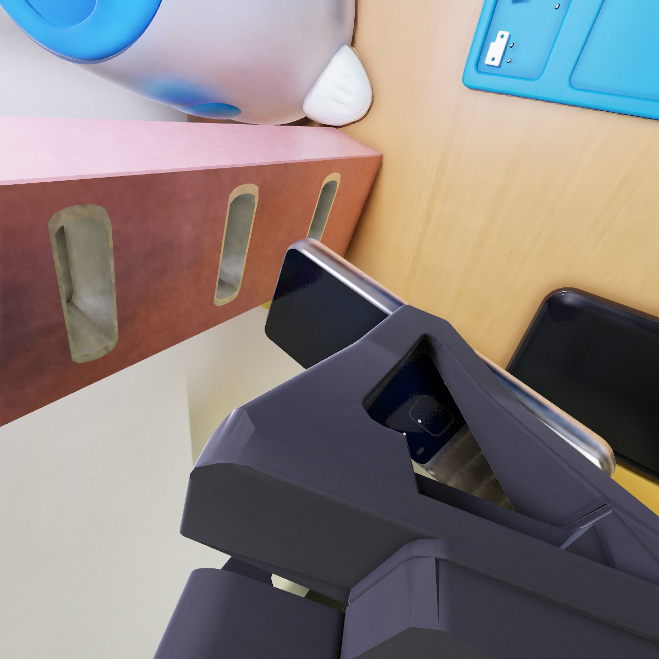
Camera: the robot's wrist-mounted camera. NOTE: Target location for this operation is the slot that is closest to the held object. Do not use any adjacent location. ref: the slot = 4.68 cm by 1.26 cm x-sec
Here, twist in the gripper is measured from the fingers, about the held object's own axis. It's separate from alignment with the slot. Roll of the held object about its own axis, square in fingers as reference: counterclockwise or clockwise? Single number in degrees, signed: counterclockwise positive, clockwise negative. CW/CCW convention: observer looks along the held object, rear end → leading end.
0
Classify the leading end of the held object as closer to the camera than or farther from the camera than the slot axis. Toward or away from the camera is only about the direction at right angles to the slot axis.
closer
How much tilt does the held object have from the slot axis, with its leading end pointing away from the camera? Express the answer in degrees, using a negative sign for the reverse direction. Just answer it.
0
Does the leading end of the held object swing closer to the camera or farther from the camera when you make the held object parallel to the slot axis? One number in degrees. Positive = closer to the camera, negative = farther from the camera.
0
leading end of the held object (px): [280, 284]
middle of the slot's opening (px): [235, 250]
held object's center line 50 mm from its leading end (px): [390, 369]
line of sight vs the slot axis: 54°
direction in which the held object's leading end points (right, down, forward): [-0.76, -0.59, 0.29]
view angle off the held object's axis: 63°
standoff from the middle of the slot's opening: 2.53 cm
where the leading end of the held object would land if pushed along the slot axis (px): [232, 249]
